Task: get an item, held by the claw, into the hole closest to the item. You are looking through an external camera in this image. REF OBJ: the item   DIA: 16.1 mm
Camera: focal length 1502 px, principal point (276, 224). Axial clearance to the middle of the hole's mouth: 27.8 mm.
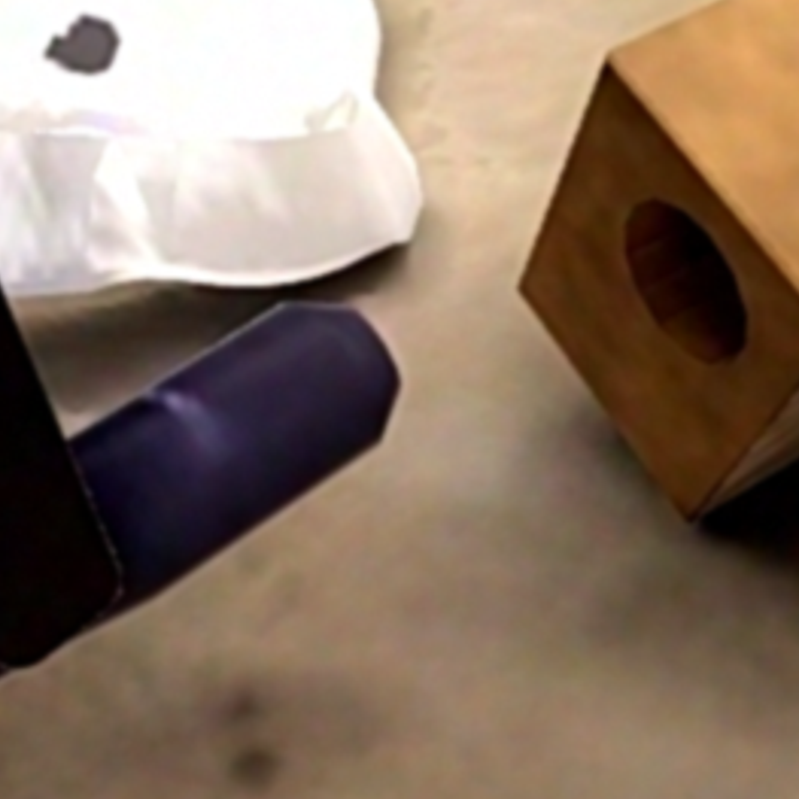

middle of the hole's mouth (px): (682, 282)
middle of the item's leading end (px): (369, 349)
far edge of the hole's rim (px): (642, 301)
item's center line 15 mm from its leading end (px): (235, 437)
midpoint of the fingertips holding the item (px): (34, 590)
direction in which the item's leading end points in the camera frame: [0.82, -0.50, 0.29]
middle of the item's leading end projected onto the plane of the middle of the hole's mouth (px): (612, 227)
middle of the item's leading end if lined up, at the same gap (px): (430, 414)

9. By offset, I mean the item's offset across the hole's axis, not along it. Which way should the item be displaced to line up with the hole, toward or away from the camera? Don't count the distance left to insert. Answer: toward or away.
toward

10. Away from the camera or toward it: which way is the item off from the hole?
away

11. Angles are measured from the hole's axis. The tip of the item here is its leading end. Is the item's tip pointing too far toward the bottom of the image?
No

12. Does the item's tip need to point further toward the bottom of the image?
Yes
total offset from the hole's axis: 10 mm
